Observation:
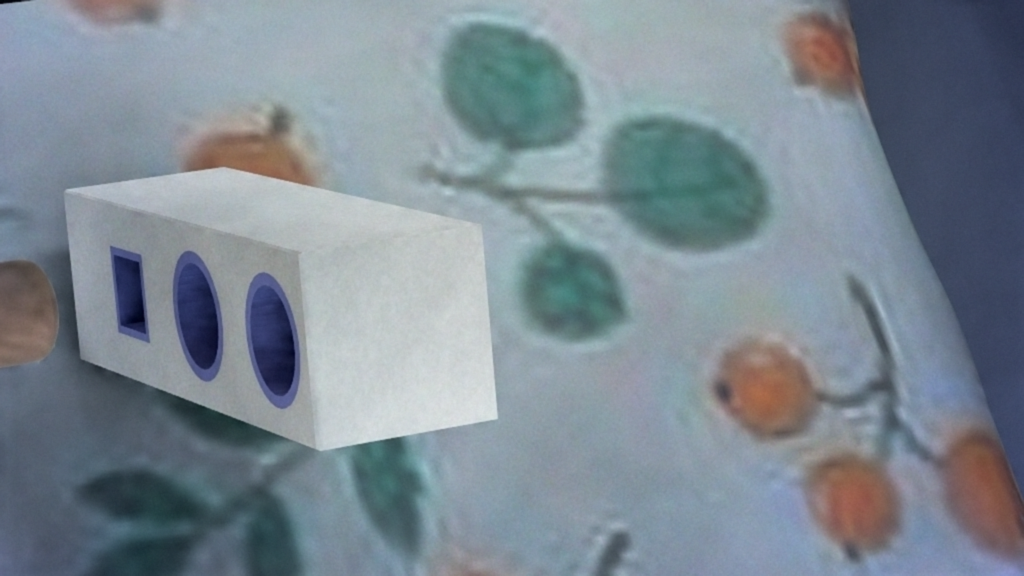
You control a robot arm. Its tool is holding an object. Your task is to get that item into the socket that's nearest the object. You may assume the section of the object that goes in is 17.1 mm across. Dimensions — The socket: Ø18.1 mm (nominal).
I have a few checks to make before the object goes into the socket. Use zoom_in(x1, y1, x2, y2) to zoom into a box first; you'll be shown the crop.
zoom_in(0, 140, 300, 440)
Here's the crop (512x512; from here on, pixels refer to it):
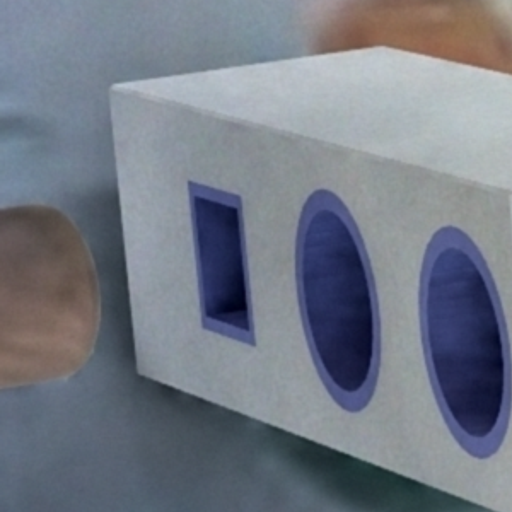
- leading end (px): [89, 284]
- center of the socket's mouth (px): [337, 300]
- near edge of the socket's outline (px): [369, 296]
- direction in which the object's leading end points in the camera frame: [0.89, -0.14, 0.43]
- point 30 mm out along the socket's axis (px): [48, 347]
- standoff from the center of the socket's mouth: 25 mm
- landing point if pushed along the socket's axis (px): [329, 247]
